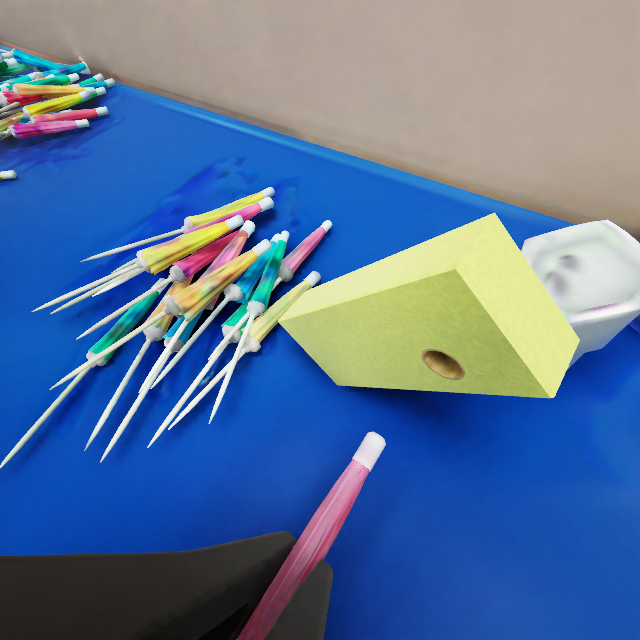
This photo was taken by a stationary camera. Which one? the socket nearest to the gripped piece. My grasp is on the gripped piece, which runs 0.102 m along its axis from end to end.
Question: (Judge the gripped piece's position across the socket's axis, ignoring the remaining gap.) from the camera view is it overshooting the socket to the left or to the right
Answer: to the left
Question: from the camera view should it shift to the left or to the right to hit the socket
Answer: to the right
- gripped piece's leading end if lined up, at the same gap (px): (394,440)
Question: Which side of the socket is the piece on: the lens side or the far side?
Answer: the far side
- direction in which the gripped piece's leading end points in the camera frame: [0.56, -0.75, 0.34]
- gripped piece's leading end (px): (378,435)
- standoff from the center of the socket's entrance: 24 mm
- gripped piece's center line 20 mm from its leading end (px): (334,510)
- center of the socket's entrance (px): (442,364)
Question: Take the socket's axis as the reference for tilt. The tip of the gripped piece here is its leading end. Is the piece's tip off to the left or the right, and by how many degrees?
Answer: The left, 3°
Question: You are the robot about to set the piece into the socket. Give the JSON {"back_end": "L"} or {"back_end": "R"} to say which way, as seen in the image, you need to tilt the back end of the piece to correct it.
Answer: {"back_end": "L"}
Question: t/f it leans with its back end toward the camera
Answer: false
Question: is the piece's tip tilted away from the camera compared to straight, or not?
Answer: no
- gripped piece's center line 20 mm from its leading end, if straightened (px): (331,507)
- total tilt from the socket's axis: 6°
